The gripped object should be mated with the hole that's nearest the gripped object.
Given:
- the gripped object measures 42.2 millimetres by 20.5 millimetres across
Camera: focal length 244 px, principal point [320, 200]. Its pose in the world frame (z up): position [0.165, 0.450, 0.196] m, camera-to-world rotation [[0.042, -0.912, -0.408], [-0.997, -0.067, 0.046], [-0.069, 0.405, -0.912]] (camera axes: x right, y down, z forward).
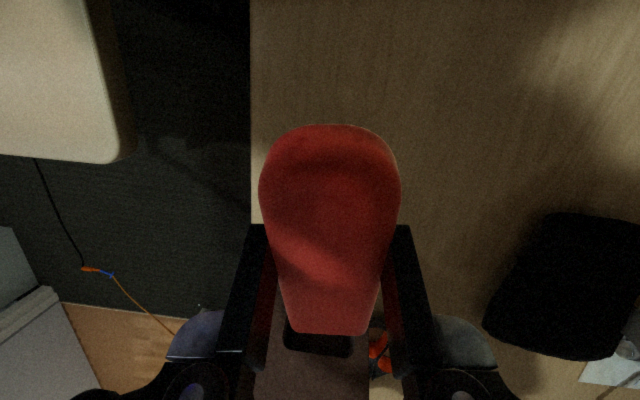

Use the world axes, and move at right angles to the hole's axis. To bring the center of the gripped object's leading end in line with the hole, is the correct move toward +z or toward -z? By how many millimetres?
2 mm +z
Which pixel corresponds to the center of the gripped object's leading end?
[328, 314]
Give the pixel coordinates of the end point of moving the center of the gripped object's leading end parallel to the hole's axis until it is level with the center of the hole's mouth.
[323, 327]
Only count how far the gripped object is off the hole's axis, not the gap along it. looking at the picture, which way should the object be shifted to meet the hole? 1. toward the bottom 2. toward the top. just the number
1
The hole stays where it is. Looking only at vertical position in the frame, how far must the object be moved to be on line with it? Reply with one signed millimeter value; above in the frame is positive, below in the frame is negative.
-2 mm
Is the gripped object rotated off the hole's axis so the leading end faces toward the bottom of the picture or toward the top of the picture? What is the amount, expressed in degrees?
6 degrees down
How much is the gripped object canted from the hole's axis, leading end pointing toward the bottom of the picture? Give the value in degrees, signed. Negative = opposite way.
6
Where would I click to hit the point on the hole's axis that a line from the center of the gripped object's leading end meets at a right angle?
[323, 319]
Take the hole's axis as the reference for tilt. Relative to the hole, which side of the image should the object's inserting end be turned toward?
Left
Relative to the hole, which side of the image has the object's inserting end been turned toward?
Right
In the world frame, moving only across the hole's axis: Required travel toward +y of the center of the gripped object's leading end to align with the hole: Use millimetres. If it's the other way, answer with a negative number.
3
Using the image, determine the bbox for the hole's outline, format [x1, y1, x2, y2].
[279, 305, 355, 359]
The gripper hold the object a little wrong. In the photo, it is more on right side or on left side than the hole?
Right side
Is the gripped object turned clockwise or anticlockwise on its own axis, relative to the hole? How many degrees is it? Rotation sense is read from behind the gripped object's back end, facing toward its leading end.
4 degrees anticlockwise
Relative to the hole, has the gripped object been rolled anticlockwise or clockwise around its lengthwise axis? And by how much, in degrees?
4 degrees anticlockwise
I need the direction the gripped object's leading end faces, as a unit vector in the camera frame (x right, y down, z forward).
[0.02, 0.69, 0.72]
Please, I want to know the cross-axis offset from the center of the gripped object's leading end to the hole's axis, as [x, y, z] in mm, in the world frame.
[-1.1, 2.6, 2.4]
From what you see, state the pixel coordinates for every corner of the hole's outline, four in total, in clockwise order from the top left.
[288, 305], [355, 315], [354, 359], [279, 348]
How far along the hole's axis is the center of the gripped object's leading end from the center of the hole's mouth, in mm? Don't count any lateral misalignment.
Hard to tell from nearly end-on: about 31 to 50 mm. A side view would help.
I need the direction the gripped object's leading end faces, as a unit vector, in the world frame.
[-0.92, -0.04, -0.38]
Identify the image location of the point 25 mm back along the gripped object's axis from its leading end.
[328, 296]
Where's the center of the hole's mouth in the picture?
[319, 331]
